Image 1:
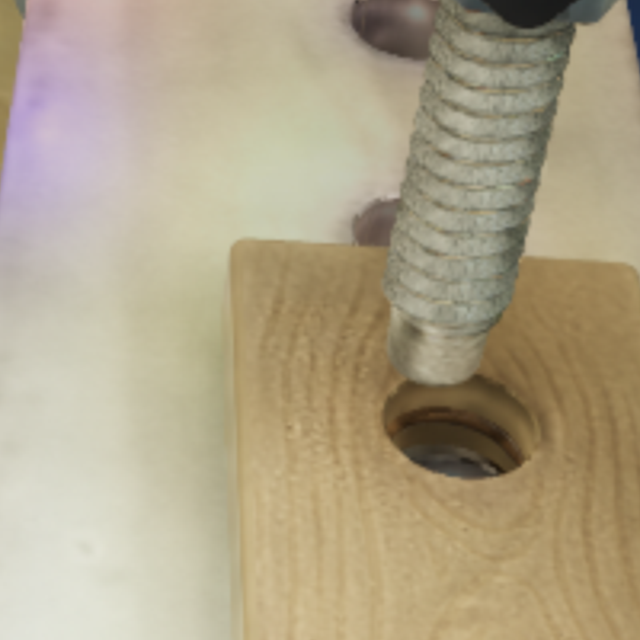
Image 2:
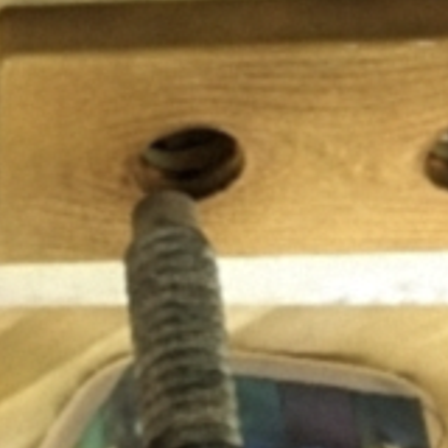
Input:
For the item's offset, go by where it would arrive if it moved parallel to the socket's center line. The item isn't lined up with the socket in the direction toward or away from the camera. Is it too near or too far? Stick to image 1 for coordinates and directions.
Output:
Too far
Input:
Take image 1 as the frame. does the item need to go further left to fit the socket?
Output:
no
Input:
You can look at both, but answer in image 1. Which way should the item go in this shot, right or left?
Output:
It should go right.
